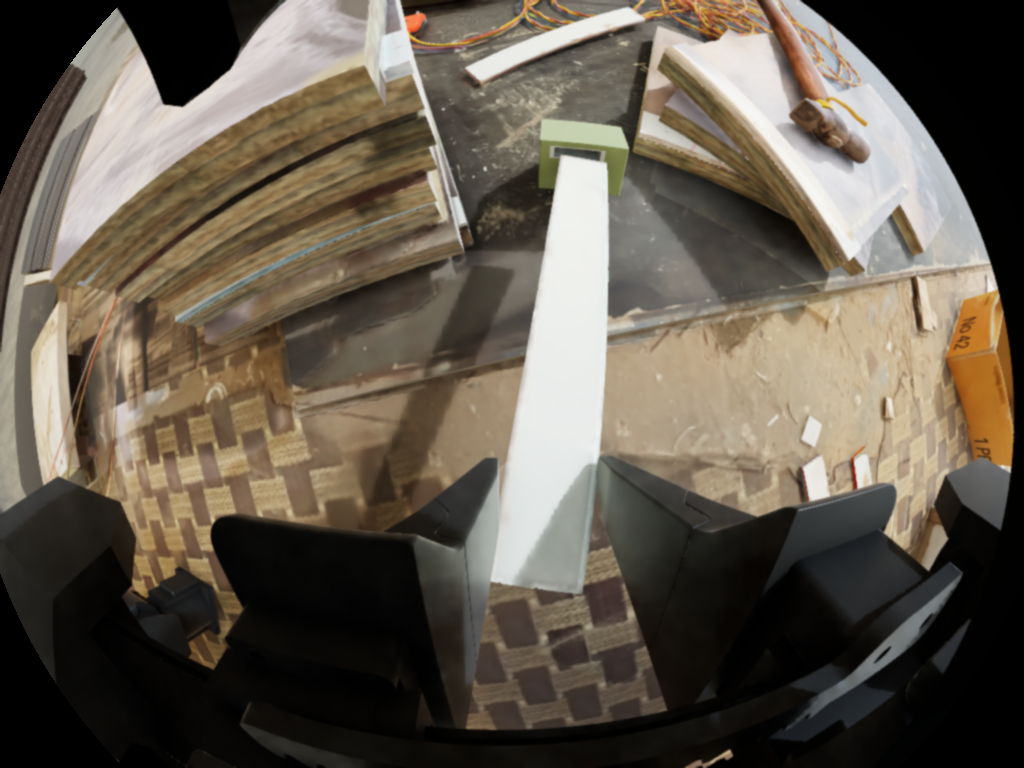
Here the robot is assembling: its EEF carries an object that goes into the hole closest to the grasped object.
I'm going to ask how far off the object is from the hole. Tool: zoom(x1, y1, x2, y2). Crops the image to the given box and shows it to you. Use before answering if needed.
zoom(500, 90, 680, 270)
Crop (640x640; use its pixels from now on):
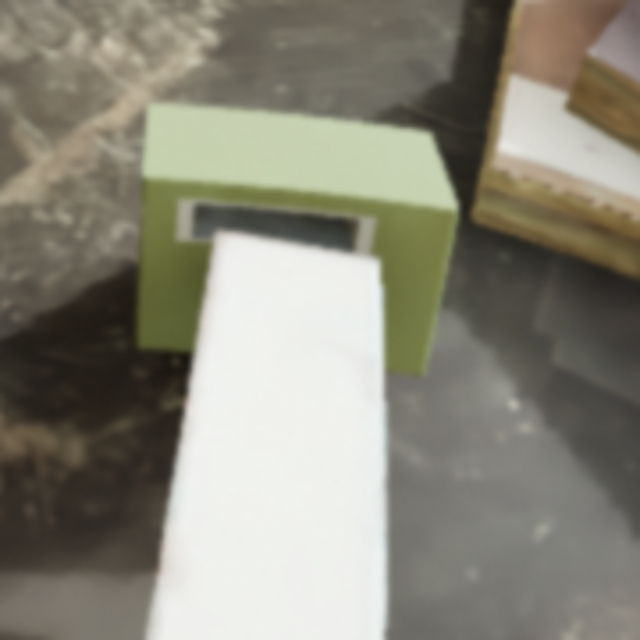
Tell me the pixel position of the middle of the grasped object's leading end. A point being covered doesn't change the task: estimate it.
(295, 257)
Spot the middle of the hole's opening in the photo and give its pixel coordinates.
(275, 227)
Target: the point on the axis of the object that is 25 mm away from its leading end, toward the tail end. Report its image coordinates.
(290, 330)
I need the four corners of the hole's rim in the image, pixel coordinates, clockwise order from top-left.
(194, 202), (360, 219), (354, 253), (191, 238)
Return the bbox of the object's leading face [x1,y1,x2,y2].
[211, 229, 380, 287]
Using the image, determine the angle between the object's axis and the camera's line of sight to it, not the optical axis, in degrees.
28
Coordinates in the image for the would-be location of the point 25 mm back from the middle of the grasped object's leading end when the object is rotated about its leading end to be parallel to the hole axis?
(304, 329)
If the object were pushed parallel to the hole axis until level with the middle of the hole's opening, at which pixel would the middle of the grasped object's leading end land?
(291, 228)
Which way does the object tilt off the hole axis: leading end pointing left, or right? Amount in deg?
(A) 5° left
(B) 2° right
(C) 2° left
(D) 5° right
D
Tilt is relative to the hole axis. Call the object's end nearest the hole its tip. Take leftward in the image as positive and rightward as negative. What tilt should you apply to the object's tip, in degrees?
5°
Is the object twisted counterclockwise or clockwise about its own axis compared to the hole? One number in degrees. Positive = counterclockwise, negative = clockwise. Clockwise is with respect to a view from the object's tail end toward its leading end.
-3
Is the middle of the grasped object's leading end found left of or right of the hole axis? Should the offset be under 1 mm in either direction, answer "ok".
right
